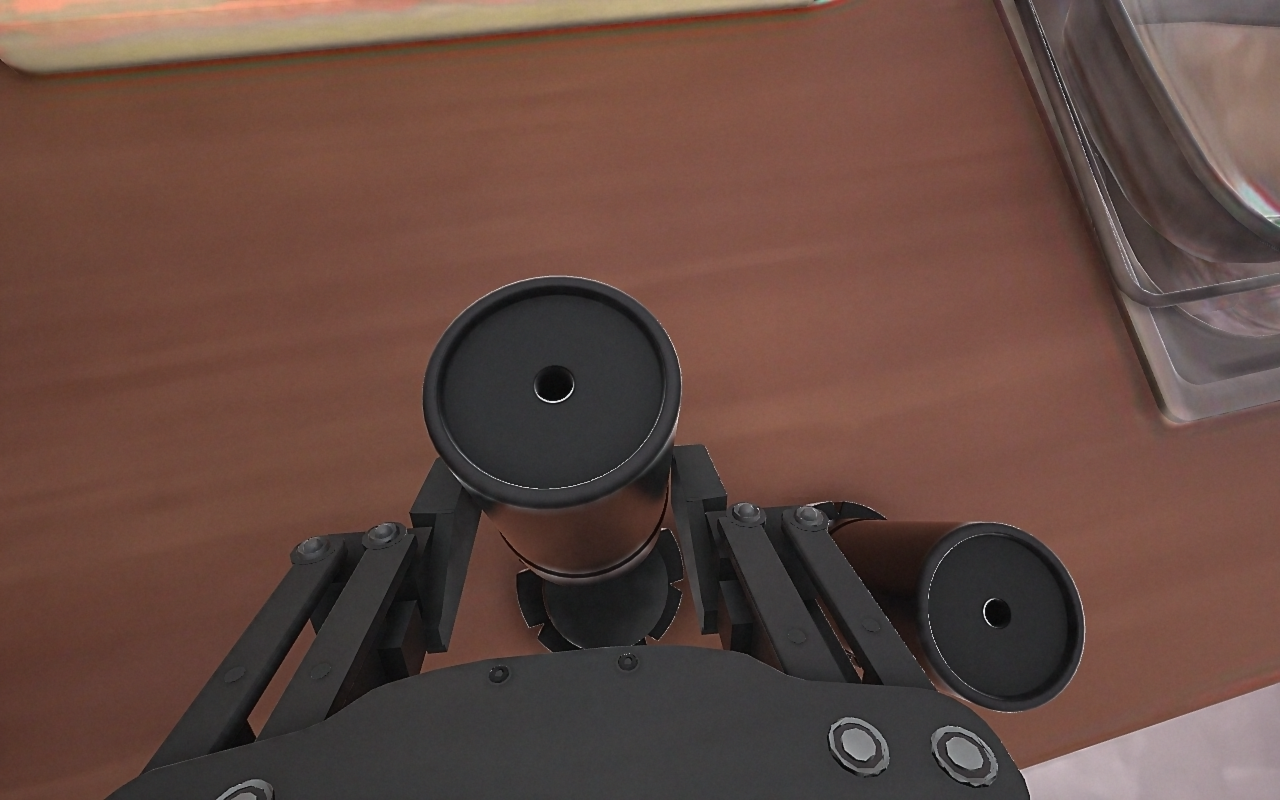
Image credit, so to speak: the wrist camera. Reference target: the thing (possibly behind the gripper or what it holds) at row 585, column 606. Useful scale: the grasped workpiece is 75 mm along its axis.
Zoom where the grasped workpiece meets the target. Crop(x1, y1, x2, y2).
crop(440, 260, 910, 730)
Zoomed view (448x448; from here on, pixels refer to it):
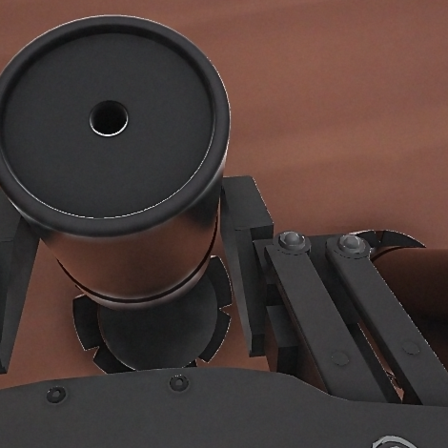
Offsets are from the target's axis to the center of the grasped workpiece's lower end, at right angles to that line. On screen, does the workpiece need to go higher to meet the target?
No
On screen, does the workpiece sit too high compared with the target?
Yes
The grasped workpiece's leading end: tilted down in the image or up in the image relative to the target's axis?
Down
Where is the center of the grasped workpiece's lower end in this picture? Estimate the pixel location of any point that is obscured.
(138, 234)
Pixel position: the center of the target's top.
(159, 310)
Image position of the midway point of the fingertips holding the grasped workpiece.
(128, 212)
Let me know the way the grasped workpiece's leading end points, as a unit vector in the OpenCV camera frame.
[-0.02, 0.43, 0.90]
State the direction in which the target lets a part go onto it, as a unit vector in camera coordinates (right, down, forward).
[-0.11, 0.22, 0.97]
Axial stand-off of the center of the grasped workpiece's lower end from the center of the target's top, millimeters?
Hard to tell from nearly end-on: roughly 0 to 17 mm. A look from the side would settle it.
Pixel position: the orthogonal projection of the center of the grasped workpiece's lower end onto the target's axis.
(160, 314)
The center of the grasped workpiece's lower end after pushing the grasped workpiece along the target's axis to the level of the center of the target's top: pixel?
(137, 235)
